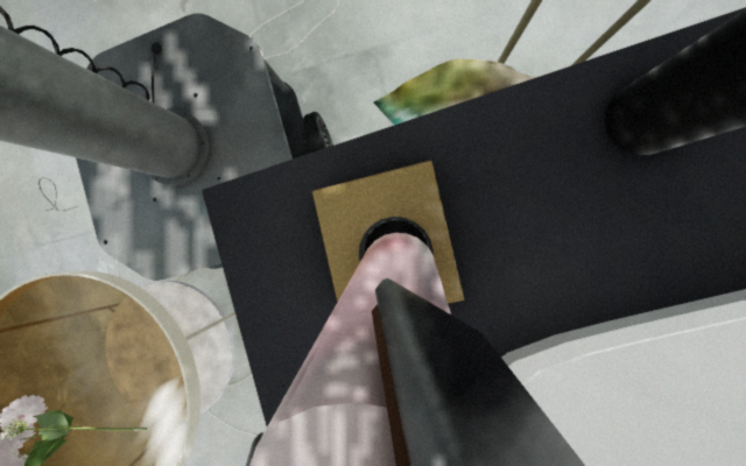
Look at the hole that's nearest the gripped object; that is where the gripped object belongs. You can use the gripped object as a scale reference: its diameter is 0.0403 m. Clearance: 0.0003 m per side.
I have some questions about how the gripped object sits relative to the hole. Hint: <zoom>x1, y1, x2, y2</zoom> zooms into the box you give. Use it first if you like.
<zoom>260, 106, 620, 466</zoom>
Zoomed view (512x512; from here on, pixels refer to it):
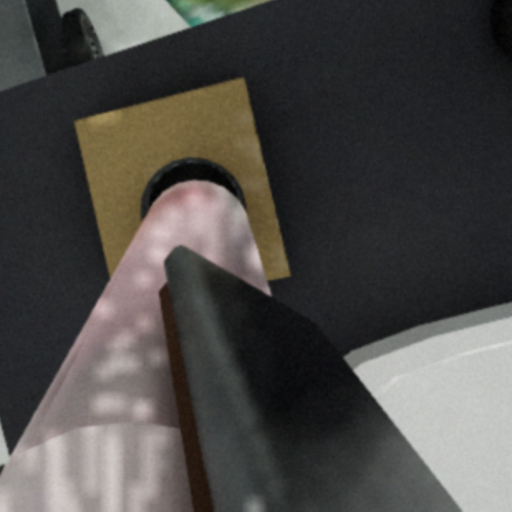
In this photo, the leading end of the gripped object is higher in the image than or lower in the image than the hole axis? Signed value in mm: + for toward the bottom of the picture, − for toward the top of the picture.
7.1
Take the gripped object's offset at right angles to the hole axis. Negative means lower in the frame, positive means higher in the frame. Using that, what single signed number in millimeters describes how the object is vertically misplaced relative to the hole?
-7.1 mm
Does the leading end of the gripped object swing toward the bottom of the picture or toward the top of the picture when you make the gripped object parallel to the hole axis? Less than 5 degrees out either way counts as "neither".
Down
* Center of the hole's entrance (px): [192, 210]
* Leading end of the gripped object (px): [196, 230]
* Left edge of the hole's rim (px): [144, 209]
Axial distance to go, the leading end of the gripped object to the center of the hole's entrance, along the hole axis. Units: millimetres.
Unclear when looking along the axis: about 3 to 20 mm. A look from the side would help.
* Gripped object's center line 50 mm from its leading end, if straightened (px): [193, 258]
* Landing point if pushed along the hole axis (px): [197, 227]
